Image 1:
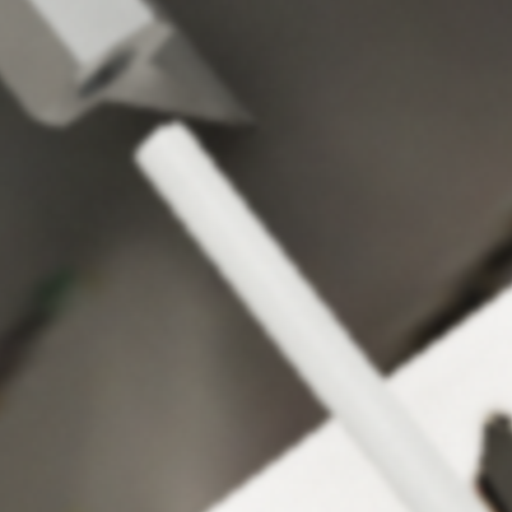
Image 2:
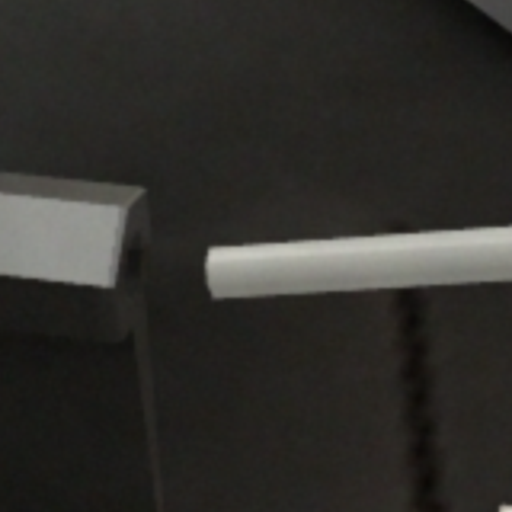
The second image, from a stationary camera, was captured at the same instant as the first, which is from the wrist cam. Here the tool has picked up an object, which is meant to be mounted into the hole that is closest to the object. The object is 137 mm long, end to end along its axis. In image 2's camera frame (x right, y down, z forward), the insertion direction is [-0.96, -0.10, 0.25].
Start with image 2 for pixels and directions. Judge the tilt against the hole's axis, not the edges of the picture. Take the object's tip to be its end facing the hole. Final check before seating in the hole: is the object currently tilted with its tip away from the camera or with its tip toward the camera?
It is tilted with its tip 9° away from the camera.
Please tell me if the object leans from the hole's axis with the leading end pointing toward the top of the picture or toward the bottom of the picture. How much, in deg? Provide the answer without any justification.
10 degrees down
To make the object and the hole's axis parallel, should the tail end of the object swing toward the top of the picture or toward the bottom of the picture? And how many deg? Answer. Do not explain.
10 degrees down
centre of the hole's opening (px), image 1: [107, 73]
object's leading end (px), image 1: [160, 143]
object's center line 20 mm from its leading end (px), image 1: [309, 335]
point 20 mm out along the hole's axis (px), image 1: [265, 270]
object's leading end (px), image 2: [215, 273]
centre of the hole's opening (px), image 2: [133, 265]
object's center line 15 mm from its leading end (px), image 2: [387, 261]
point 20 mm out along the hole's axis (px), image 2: [366, 292]
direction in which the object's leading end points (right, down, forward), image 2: [-0.92, 0.08, 0.39]
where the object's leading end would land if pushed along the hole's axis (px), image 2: [133, 263]
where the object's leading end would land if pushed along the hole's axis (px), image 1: [104, 74]
